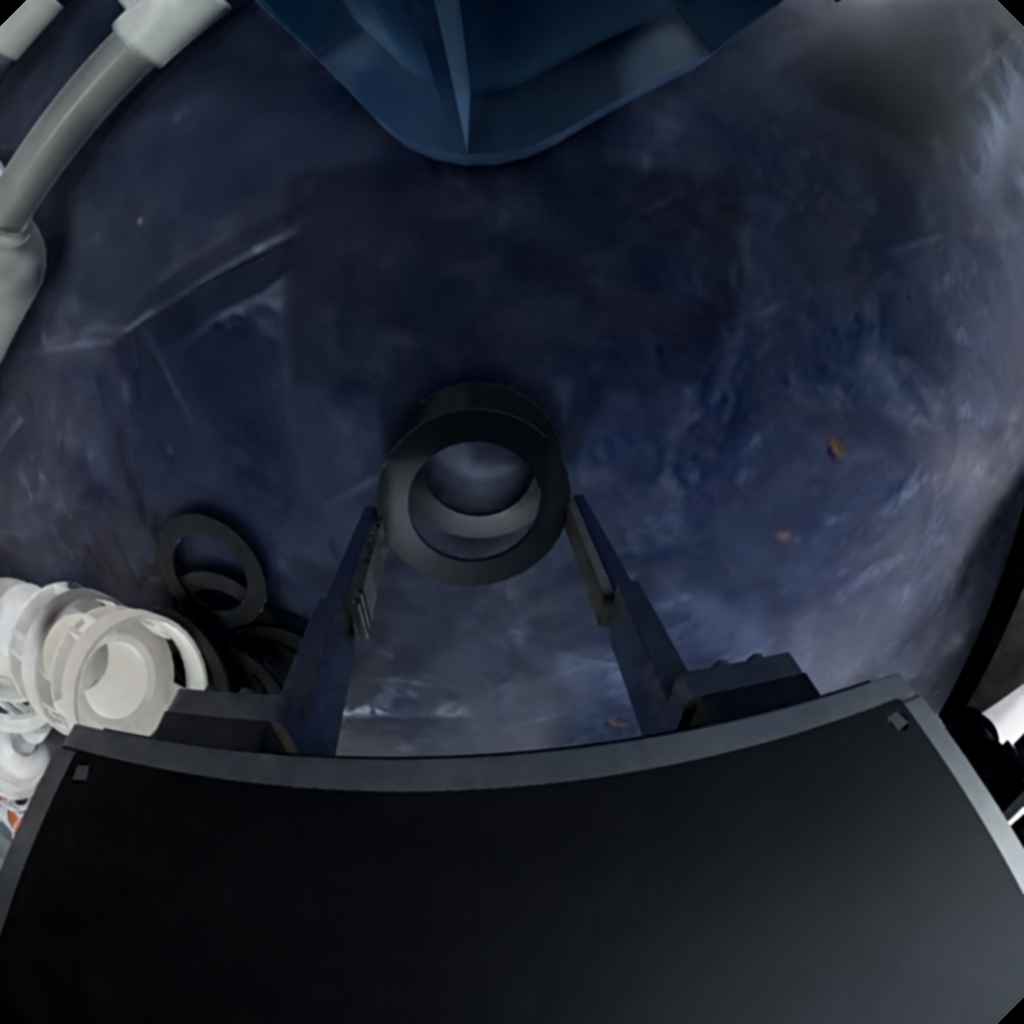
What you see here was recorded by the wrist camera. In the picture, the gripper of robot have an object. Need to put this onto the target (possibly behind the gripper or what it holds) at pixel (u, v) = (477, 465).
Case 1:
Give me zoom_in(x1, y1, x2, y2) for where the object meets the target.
zoom_in(290, 330, 620, 660)
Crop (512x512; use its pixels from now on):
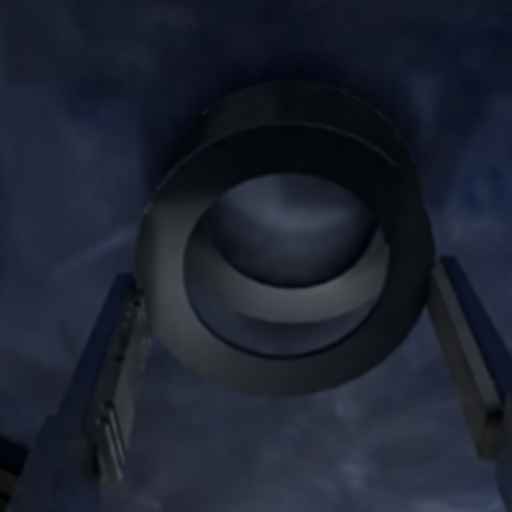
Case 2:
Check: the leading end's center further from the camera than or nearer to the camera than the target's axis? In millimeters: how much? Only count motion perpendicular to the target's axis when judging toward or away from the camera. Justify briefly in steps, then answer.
Leading end at (285, 267), target at (291, 210)
Gap along the axis ≈ 27.6 mm
Pushed straight on, it lands at (289, 217)
Its miss has a component of 6.9 px further from the camera
Scale that way ≈ 3.72 px/mm
Offset = 6.9 / 3.72 = 1.9 mm
Answer: further, 1.9 mm
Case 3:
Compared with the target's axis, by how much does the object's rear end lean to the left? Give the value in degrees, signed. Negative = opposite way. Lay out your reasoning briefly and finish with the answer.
Leading end at (285, 267)
10 mm back along its center line: (288, 289)
If it were straight, that would be at (284, 289)
The difference has a component of 4.6 px to the right
At about 4.91 px/mm, that's 4.6 / 4.91 = 0.9 mm
Its rear end leans asin(0.9 / 10) = 5° that way, so its leading end points to the left
Answer: -5
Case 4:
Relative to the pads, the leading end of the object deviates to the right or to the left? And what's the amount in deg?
Hard to tell from this view: probably between 31° left and 4° right. A closer look or another angle would help.
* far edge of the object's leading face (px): (277, 391)
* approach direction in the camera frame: [-0.03, -0.47, 0.88]
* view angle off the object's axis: 26°
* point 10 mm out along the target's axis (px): (289, 227)
